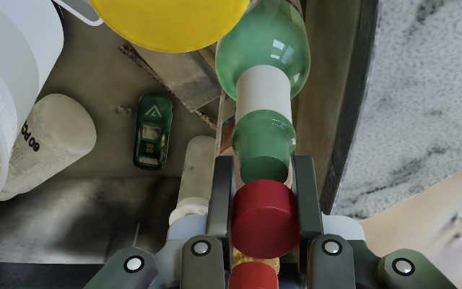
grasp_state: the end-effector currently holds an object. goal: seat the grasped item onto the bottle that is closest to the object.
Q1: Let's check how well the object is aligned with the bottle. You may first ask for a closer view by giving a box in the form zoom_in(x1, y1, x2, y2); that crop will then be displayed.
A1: zoom_in(190, 120, 310, 240)
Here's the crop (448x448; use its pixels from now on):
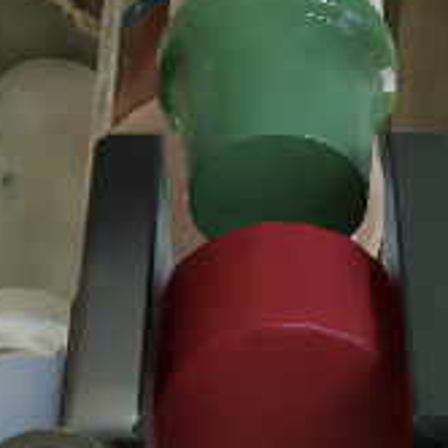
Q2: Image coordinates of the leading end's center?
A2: (277, 318)
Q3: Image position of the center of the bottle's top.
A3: (278, 202)
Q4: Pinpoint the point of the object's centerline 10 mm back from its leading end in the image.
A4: (280, 392)
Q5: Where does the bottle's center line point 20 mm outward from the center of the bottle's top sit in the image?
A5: (281, 353)
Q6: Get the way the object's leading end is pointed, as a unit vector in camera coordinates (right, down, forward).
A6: [0.04, -0.55, 0.84]
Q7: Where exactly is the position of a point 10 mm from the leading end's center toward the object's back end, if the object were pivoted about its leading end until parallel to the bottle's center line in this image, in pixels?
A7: (279, 400)
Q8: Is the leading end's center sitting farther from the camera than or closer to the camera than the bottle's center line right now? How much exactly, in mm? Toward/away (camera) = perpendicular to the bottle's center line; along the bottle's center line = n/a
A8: farther, 3.5 mm
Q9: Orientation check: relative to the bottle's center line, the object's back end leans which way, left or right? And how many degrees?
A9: 0°
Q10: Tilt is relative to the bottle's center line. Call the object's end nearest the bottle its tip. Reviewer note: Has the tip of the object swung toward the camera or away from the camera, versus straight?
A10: The tip has swung 5° away from the camera.
